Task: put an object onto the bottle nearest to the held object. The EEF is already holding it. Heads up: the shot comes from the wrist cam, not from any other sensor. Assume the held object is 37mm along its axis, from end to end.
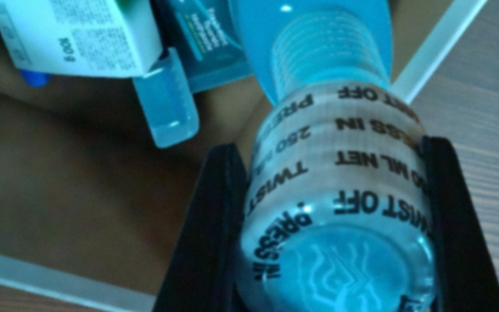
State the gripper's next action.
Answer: Tilt the object's tail end 9° right and 6° away from the camera, pivoting on its leading end. Shift the object 1.3 mm right and 5.1 mm away from the camera. Then slide it straight on.
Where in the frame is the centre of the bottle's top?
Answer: (340, 114)
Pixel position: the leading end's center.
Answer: (342, 147)
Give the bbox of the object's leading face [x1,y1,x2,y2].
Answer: [259, 74, 424, 212]
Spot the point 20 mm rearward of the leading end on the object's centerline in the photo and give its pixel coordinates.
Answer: (339, 213)
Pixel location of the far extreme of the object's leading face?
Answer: (358, 211)
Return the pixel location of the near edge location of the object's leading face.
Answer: (324, 74)
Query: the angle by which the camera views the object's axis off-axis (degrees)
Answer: 33°
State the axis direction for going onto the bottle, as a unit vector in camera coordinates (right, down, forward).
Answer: [-0.20, -0.58, 0.79]
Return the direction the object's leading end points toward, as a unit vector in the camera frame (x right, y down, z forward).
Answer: [-0.03, -0.53, 0.85]
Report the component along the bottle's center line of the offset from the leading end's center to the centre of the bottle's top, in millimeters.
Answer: 17.2 mm
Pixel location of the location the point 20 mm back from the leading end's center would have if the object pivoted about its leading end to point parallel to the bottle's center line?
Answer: (361, 218)
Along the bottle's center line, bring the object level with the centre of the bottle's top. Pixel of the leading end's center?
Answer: (329, 97)
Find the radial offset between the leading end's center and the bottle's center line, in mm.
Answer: 5.2 mm
